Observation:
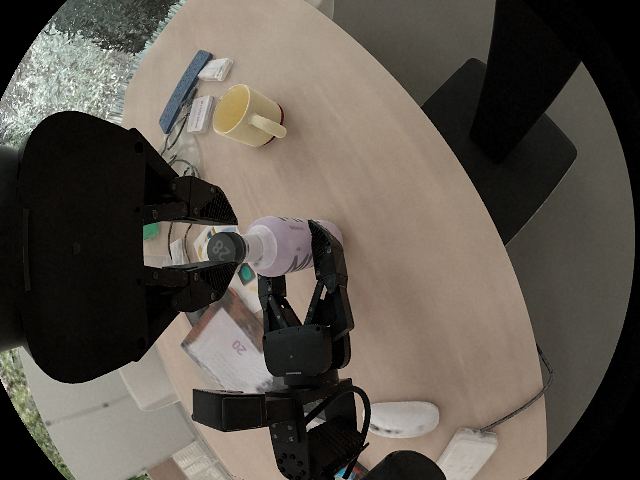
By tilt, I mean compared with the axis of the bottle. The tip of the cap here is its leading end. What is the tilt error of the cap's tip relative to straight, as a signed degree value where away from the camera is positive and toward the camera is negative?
+16°
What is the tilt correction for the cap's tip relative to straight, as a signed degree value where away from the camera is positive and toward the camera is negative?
-16°
